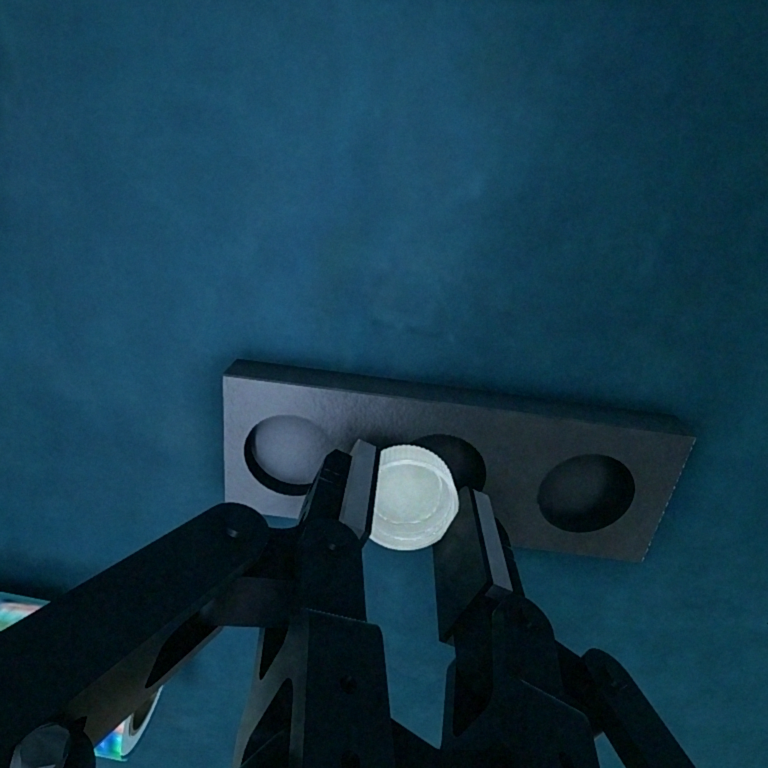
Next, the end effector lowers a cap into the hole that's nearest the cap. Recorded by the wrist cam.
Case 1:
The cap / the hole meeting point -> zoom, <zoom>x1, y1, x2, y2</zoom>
<zoom>260, 340, 530, 610</zoom>
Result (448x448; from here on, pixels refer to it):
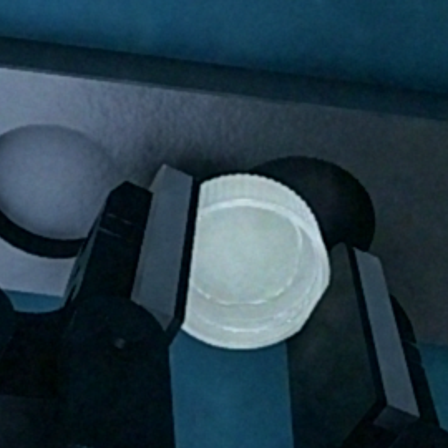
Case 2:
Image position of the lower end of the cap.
x=240, y=243
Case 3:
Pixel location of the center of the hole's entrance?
x=295, y=225
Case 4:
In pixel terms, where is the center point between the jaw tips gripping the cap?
x=245, y=273
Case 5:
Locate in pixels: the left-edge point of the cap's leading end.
x=161, y=247
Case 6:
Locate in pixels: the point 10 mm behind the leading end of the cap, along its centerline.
x=242, y=274
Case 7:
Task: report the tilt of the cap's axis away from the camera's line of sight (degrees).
31.5°
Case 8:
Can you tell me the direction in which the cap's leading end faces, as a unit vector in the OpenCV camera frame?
[0.01, -0.33, 0.94]
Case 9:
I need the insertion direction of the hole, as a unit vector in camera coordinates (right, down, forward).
[0.05, -0.39, 0.92]
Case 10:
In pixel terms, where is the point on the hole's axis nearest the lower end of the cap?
x=297, y=245
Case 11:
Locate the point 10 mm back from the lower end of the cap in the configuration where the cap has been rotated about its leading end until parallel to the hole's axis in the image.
x=239, y=277
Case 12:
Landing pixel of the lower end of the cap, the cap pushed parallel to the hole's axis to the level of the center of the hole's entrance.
x=240, y=223
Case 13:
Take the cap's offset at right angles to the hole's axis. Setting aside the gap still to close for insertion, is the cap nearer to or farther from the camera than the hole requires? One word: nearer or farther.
nearer
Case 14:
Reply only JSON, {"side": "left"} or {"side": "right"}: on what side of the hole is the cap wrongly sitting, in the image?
{"side": "left"}
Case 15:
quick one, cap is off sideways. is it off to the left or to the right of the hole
to the left
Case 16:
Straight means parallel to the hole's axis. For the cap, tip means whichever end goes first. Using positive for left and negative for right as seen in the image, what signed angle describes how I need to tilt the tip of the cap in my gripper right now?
-2.6°
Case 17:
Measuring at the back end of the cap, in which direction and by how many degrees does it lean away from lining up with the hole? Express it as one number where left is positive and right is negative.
-2.6°
